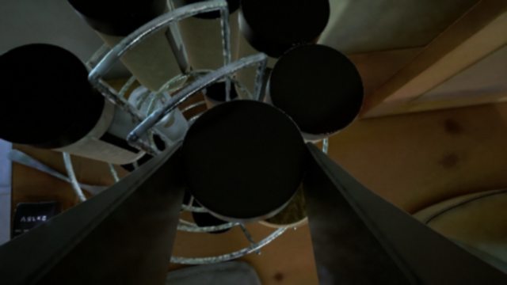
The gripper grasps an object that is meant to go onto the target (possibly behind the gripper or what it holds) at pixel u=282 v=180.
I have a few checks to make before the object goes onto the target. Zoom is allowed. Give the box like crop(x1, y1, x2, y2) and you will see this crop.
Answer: crop(140, 0, 390, 250)
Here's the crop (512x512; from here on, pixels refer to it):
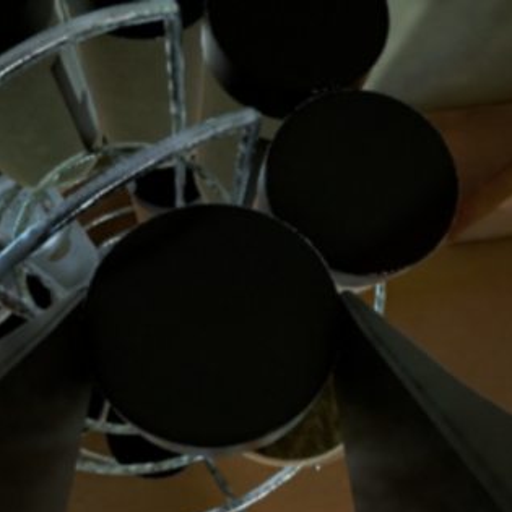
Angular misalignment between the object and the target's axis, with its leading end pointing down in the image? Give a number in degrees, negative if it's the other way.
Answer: 13
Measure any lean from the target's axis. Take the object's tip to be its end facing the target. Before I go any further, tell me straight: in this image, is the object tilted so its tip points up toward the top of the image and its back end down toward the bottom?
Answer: No
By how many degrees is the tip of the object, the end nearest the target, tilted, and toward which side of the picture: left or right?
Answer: 4° to the right
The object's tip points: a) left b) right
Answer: b
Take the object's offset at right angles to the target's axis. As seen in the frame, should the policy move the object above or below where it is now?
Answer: Below
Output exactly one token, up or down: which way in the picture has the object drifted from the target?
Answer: up
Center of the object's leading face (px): (213, 336)
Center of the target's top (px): (291, 368)
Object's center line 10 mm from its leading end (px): (212, 317)
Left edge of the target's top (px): (203, 368)
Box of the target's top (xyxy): [205, 284, 375, 458]
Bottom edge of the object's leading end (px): (211, 457)
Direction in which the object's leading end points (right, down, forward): [0.00, 0.41, 0.91]
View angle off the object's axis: 19°
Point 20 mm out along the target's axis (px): (312, 364)
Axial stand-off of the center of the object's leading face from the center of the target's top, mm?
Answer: Unclear when looking along the axis: roughly 11 to 23 mm. A look from the side would help.
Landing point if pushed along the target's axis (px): (210, 343)
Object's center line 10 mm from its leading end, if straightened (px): (216, 330)
